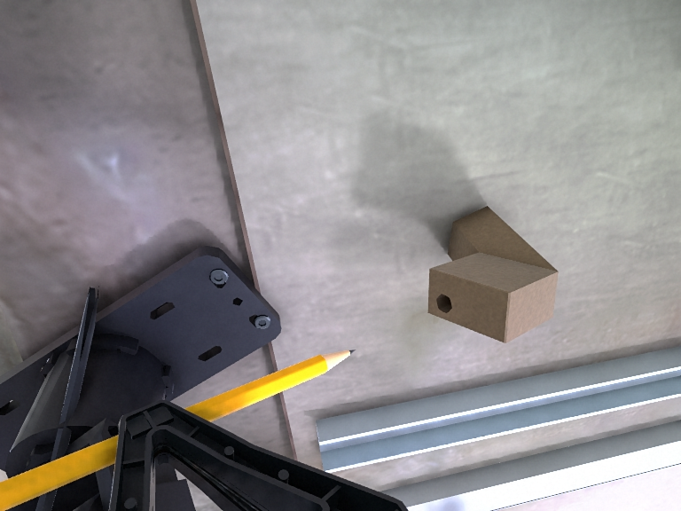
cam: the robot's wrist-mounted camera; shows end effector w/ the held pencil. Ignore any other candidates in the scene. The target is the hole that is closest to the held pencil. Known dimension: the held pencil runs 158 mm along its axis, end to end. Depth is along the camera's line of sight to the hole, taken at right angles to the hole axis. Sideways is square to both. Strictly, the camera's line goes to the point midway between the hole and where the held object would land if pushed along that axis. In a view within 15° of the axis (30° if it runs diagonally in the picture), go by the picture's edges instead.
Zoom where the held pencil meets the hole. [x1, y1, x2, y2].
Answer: [280, 180, 510, 410]
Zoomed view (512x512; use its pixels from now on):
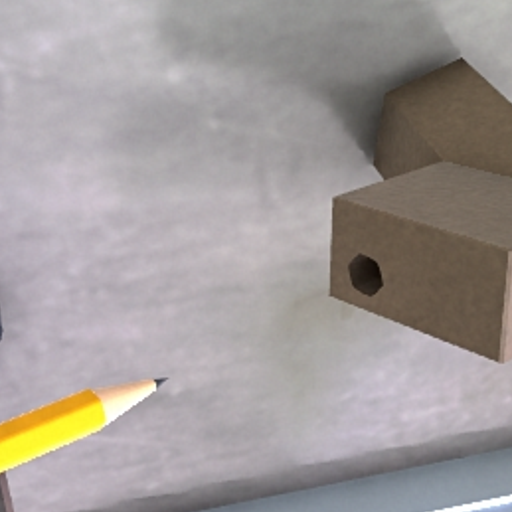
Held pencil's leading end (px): (168, 378)
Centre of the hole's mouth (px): (365, 275)
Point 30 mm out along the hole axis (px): (261, 317)
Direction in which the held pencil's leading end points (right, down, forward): [0.80, -0.21, 0.57]
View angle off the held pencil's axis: 57°
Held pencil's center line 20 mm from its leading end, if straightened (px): (76, 417)
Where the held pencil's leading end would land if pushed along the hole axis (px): (357, 298)
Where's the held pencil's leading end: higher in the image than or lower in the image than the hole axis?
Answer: Lower
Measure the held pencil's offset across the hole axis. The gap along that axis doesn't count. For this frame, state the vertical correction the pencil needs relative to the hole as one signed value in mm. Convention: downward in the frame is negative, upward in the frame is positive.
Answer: +3.7 mm
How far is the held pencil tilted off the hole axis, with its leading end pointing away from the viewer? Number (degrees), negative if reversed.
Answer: -2
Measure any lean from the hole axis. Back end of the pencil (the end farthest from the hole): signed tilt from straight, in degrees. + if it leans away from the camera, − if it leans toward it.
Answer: 2°
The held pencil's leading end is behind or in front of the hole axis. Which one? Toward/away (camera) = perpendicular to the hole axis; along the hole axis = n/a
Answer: Behind
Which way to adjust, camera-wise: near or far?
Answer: Near.
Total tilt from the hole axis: 2°
